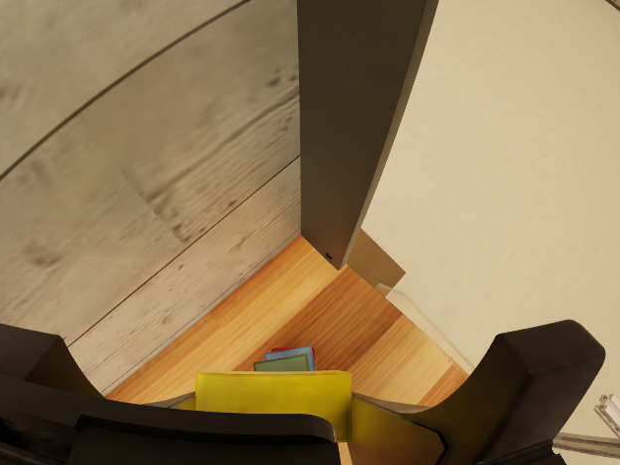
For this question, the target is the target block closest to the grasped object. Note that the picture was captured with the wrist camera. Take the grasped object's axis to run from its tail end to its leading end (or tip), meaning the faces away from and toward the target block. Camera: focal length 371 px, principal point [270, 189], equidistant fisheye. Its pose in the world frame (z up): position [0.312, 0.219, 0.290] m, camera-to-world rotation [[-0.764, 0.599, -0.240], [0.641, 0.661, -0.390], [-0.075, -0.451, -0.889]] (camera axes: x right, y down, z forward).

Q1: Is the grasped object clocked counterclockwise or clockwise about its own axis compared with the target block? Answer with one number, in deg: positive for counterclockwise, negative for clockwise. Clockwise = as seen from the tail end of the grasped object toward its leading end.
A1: -10
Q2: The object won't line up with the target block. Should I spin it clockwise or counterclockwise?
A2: Spin it 10° counterclockwise.
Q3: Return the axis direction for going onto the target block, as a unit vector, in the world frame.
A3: [0.00, 0.00, -1.00]
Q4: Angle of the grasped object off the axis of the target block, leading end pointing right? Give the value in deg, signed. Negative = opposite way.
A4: -5
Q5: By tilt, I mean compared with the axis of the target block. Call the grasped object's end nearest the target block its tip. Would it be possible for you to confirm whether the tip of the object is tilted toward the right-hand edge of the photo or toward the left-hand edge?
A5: It is tilted toward the left-hand edge.
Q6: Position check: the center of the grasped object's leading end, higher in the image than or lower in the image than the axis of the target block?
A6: lower
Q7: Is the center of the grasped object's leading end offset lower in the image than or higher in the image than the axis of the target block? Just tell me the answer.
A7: lower
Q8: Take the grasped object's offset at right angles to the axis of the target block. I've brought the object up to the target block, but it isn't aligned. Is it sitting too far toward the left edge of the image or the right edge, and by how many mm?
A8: The left edge, 4.1 mm
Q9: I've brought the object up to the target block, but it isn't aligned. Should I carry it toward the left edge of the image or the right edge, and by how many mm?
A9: The right edge, 4.1 mm
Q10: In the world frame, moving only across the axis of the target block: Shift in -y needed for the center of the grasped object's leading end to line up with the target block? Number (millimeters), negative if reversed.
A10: 2.5
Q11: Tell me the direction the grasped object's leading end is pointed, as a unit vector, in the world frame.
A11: [0.05, -0.07, -1.00]
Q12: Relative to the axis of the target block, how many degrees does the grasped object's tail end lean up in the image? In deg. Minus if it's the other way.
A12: -1
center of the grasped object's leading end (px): [272, 402]
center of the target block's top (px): [284, 384]
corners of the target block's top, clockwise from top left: [252, 362], [306, 353], [316, 405], [261, 414]
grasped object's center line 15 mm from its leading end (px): [273, 406]
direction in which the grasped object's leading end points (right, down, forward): [-0.01, 0.43, 0.90]
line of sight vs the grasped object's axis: 7 degrees
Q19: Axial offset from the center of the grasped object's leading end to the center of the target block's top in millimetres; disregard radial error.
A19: Unclear from nearly end-on: about 20 to 41 mm. A look from the side would settle it.
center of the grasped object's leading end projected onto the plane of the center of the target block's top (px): [276, 396]
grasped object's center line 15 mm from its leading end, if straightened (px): [270, 405]
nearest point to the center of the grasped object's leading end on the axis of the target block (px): [281, 387]
